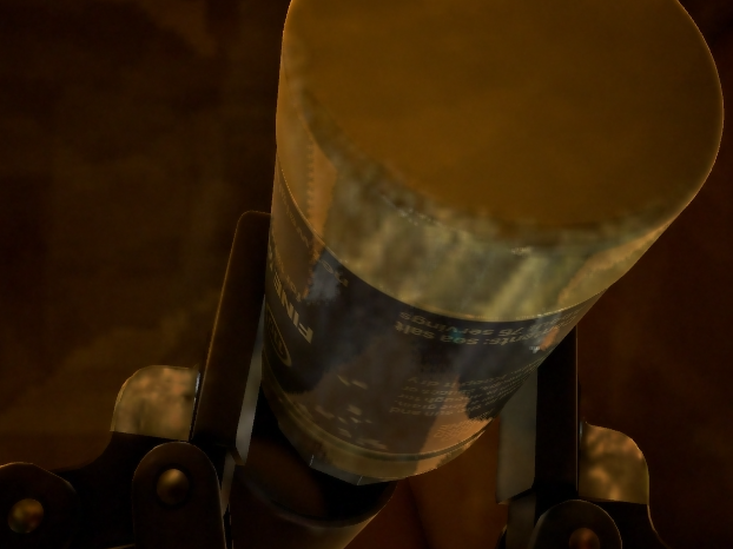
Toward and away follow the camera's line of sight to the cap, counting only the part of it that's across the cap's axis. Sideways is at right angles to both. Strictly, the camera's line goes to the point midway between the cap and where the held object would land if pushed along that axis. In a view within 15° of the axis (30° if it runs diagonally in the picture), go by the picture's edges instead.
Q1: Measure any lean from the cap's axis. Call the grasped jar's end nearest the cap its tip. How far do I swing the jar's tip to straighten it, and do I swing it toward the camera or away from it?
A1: 24°, toward the camera

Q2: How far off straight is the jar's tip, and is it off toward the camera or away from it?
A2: 24°, away from the camera

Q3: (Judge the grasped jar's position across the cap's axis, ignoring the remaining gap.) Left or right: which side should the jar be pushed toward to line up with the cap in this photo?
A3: left

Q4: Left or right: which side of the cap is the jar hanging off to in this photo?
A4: right

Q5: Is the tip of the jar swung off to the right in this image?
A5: Yes.

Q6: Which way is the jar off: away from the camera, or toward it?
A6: away

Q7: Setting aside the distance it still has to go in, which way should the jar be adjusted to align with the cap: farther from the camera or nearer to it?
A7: Nearer

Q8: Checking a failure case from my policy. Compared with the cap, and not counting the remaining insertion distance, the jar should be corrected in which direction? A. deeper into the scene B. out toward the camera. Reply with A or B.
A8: B
